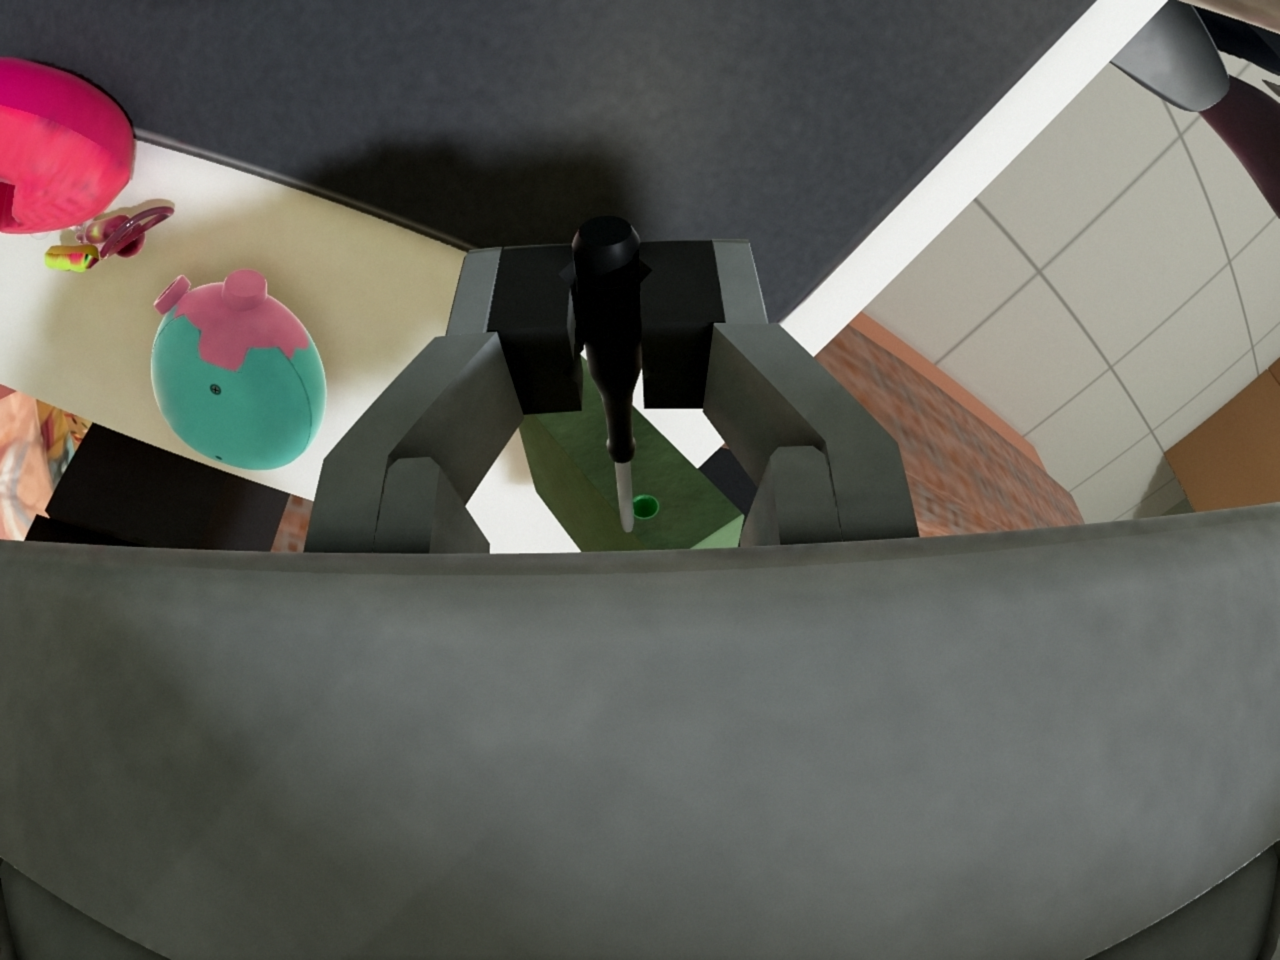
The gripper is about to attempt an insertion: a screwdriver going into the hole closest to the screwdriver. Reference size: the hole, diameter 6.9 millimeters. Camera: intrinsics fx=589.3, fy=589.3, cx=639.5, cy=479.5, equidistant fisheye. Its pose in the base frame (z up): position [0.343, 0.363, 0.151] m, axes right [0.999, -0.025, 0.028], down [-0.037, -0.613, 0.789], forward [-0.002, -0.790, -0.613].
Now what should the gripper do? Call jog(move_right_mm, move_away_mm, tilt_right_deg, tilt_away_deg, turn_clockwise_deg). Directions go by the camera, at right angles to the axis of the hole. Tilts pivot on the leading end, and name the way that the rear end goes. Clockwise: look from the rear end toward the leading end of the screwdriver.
jog(4.4, 7.2, 0, 8, 0)
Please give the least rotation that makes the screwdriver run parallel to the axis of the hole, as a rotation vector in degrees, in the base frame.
[-8, 0, 0]
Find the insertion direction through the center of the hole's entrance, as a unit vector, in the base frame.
[0.00, -1.00, 0.00]
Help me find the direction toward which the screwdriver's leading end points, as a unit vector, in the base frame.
[0.00, -0.99, -0.13]
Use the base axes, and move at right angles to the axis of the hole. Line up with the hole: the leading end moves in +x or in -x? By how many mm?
+x, 4.2 mm
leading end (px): (628,530)
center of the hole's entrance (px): (644,506)
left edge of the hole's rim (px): (630,507)
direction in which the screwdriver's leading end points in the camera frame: [0.02, 0.50, 0.86]
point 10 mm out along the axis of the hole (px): (643,482)
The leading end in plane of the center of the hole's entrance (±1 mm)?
yes
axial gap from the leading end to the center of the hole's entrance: 0.1 mm
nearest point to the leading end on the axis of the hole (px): (644,506)
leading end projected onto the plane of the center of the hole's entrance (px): (628,531)
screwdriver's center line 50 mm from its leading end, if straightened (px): (617,381)
